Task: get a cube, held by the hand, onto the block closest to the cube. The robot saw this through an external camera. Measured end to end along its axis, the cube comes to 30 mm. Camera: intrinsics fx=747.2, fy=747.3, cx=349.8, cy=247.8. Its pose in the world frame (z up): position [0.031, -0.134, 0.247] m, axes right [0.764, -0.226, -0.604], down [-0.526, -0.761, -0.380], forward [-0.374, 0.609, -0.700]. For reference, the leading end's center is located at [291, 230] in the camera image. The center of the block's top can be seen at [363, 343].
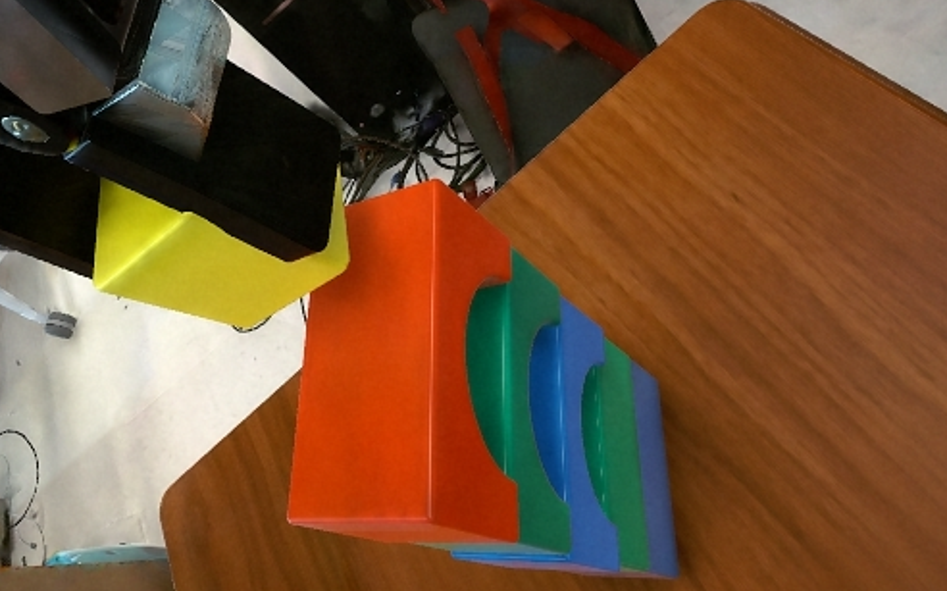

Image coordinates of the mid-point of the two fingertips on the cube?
[253, 229]
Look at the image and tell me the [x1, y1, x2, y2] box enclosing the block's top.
[283, 173, 438, 524]
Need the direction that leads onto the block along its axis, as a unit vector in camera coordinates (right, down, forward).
[0.60, 0.38, 0.70]
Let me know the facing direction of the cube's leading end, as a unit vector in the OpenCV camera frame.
[0.73, 0.27, 0.63]
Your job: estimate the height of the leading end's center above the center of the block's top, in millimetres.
14.3
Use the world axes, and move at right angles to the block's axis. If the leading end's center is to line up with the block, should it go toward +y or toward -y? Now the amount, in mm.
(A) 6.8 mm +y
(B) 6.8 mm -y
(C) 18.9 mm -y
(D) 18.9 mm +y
C
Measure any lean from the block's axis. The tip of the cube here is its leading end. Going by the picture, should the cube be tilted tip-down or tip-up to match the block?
tip-down
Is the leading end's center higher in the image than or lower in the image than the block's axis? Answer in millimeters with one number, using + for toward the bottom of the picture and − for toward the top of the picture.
-11.3
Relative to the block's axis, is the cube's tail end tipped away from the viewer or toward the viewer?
Away
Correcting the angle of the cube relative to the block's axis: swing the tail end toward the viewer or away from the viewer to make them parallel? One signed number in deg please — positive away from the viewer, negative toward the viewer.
-5
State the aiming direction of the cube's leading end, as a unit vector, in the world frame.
[0.18, 0.02, -0.98]
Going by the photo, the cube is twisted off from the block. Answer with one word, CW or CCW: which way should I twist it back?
CW
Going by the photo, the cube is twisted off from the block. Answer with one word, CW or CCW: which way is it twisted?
CCW
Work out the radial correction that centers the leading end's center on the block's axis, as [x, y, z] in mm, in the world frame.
[-0.1, -18.9, 0.0]
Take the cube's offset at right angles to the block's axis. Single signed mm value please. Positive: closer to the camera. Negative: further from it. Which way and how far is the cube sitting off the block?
-15.2
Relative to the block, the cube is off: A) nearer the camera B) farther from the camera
B
